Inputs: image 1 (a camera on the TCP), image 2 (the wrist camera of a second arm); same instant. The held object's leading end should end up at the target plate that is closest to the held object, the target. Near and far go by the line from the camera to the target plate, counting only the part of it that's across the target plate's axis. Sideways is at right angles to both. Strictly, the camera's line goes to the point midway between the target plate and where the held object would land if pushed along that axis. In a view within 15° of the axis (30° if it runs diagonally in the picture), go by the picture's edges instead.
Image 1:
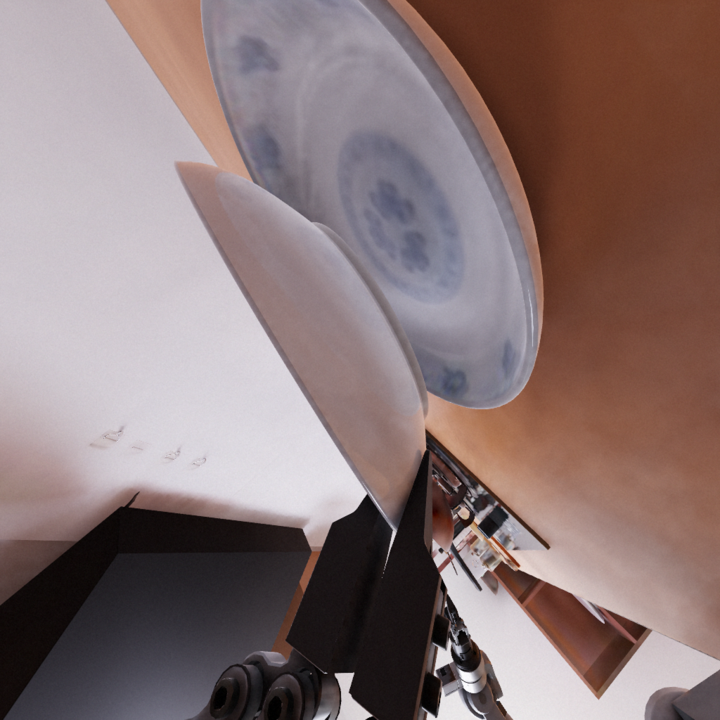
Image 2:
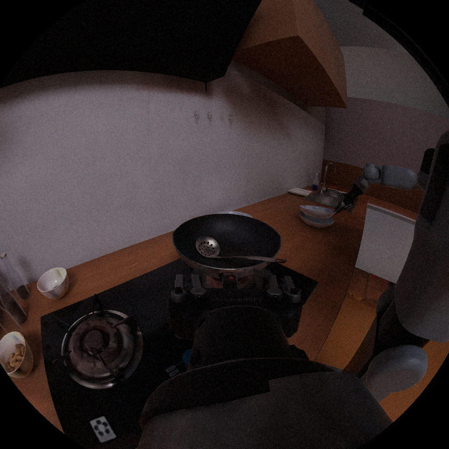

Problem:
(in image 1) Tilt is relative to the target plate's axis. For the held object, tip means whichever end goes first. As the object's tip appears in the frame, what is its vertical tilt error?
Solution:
Tip tilted down
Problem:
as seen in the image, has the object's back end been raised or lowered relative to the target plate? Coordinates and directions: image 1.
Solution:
it's been raised.
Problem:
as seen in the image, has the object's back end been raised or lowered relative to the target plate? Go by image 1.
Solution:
it's been raised.
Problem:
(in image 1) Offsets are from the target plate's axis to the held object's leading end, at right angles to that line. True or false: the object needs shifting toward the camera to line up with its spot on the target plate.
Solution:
True
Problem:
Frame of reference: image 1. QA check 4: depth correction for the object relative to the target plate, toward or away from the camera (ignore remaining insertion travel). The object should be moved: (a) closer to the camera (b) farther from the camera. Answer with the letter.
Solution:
a
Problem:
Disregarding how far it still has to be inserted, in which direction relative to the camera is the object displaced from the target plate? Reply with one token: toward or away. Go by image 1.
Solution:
away
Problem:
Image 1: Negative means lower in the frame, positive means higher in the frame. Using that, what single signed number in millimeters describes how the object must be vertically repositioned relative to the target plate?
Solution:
+30.5 mm
